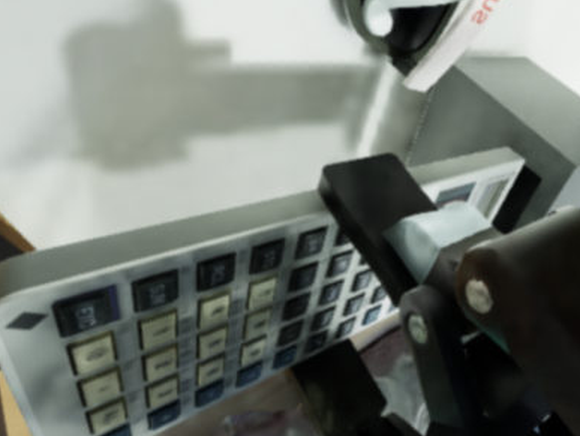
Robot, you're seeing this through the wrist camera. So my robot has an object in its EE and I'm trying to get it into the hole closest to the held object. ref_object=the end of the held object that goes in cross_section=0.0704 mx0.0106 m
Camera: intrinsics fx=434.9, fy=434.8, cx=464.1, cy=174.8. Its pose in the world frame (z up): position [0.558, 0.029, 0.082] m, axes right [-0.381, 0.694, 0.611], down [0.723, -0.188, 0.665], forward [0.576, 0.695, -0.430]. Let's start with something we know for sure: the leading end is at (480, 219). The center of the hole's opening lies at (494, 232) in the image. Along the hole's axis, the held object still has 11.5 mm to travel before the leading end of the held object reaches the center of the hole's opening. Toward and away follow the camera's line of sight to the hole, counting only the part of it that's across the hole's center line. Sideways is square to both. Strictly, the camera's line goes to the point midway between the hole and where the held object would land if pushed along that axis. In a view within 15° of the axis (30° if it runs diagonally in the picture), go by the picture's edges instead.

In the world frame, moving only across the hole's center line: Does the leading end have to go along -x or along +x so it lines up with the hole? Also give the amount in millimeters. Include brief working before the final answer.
Move toward the bottom of the picture ≈ 7.2 mm, along [0.45, 0.00, 0.89]
Move to the far side ≈ 7.1 mm, along [0.89, 0.00, -0.45]
x: 7.2 × 0.45 + 7.1 × 0.89 = 9.6 mm
Answer: 9.6 mm +x
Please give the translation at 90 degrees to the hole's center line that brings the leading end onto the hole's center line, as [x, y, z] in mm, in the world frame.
[9.6, 0.0, 3.3]
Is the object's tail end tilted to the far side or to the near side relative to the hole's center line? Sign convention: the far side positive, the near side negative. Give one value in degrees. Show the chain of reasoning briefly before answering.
If it were straight, the object would be seen about 46° from end-on
It's seen about 46° from end-on
Its tail end leans 46 - 46 = 0°
Answer: 0
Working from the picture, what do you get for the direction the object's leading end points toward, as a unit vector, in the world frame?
[0.00, 1.00, 0.00]
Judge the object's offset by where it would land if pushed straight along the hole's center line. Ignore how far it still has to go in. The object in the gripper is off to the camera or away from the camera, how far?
To the camera, 7.1 mm.
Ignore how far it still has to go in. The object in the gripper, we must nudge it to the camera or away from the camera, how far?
Away from the camera, 7.1 mm.
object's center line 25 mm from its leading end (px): (435, 237)
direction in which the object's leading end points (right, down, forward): [0.69, -0.19, 0.70]
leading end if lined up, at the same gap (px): (476, 240)
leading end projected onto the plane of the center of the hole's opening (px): (498, 212)
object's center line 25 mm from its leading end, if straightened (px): (435, 237)
